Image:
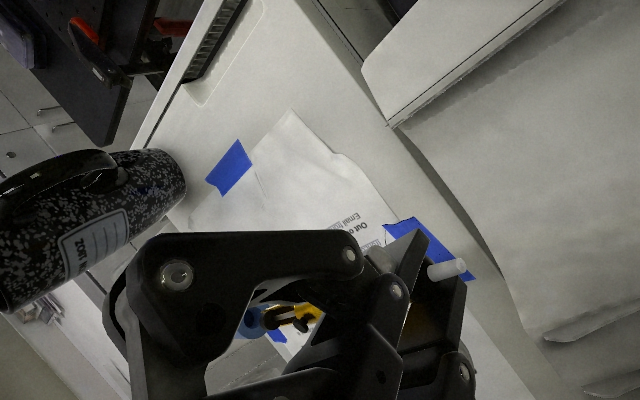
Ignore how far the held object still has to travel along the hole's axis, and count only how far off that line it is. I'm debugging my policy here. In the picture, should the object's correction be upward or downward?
Upward
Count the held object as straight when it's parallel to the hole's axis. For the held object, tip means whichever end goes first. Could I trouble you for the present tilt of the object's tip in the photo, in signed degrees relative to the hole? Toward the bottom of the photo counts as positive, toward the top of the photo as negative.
+3°
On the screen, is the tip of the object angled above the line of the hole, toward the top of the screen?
No
